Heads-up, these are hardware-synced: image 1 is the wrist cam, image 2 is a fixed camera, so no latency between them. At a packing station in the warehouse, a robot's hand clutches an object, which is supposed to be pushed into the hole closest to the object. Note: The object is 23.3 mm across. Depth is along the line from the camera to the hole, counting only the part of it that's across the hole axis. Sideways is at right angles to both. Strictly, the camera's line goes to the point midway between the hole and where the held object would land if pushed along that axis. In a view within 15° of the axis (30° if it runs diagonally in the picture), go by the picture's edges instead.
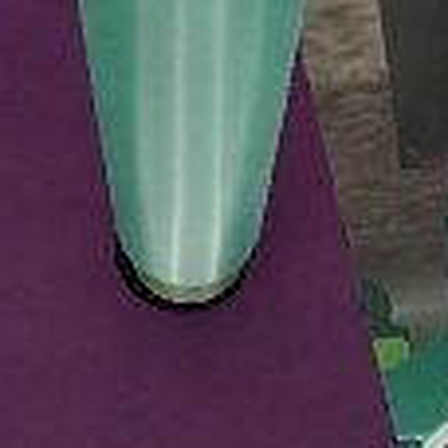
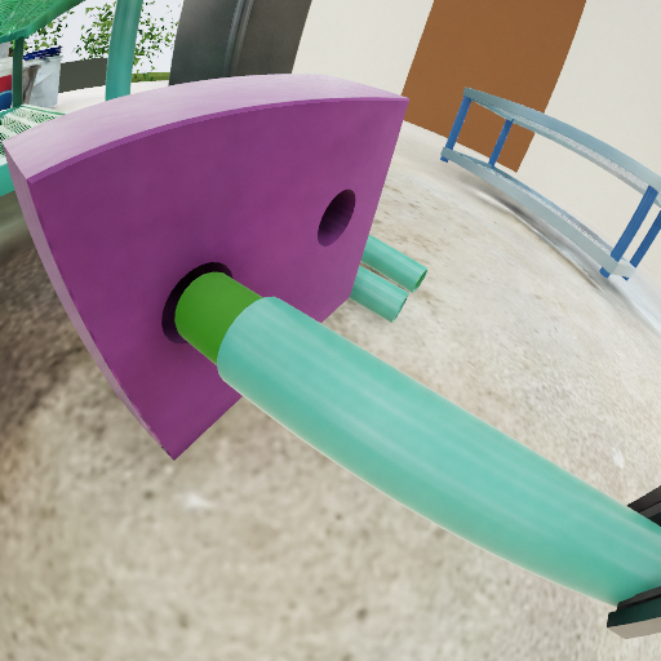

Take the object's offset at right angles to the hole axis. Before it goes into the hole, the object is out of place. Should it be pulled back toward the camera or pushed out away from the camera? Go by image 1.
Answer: Pushed out
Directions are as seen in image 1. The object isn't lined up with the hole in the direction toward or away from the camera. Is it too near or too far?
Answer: Too near
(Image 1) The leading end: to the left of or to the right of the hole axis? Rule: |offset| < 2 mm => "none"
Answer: none
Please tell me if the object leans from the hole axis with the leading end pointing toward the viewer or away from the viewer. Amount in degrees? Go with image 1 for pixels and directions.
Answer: Away, 4°
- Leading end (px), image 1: (187, 251)
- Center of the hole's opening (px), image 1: (183, 247)
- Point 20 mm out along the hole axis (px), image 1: (184, 205)
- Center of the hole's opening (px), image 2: (199, 304)
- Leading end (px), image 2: (203, 305)
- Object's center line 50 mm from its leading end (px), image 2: (367, 416)
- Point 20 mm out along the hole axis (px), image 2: (251, 345)
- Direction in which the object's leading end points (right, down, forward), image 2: [-0.82, -0.49, 0.30]
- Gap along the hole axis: 2.5 mm
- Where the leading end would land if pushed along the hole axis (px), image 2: (197, 300)
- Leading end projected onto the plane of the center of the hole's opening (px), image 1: (187, 256)
